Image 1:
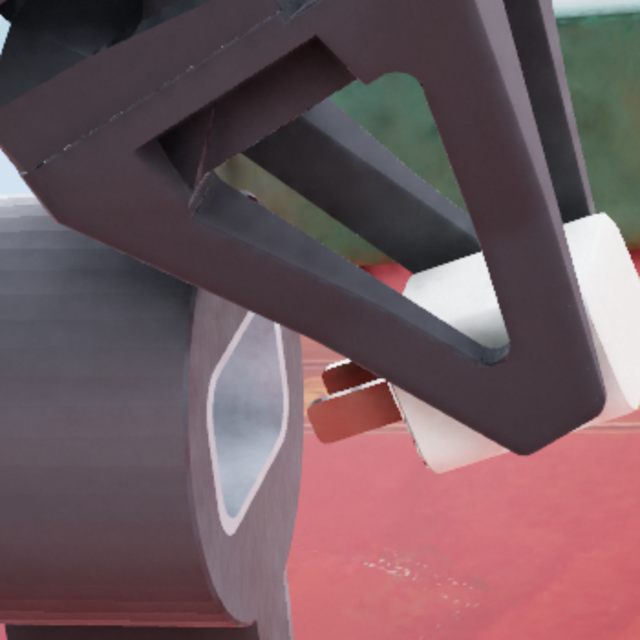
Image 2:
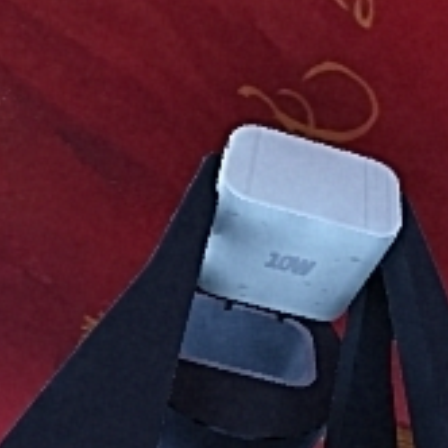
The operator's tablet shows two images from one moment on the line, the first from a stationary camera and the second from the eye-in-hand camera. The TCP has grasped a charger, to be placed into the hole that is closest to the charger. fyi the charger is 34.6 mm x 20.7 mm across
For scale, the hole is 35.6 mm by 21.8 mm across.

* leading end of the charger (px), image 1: (320, 406)
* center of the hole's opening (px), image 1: (249, 408)
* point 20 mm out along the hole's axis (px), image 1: (385, 407)
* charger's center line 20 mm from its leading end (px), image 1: (449, 364)
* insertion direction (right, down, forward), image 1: [-0.96, 0.02, 0.27]
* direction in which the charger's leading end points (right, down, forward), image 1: [-0.90, 0.31, 0.30]
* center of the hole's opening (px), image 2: (239, 337)
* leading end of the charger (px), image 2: (254, 307)
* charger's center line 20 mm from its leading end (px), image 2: (277, 259)
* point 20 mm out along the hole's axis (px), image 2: (267, 277)
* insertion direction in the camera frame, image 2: [-0.37, 0.77, 0.52]
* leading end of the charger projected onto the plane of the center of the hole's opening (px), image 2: (240, 337)
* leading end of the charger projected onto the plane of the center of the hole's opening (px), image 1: (248, 407)

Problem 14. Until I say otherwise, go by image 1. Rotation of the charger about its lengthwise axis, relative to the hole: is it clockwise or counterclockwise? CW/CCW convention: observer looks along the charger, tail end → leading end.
clockwise

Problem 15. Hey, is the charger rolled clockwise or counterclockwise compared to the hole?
clockwise

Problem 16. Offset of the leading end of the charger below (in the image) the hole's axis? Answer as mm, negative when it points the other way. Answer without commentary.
-0.2

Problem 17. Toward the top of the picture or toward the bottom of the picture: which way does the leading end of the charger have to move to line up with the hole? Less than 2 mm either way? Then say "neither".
neither

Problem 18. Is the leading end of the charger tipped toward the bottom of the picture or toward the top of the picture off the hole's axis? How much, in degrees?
17 degrees down

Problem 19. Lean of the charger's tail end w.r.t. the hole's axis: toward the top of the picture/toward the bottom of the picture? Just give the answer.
up

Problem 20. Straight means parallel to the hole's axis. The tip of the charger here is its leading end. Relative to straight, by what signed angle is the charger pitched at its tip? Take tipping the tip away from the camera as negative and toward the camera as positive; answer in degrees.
-3°

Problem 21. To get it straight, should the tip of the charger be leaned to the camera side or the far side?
Lean it 3° to the camera side.

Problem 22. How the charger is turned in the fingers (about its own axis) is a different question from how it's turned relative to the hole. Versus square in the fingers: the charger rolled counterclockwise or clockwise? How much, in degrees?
1 degree clockwise
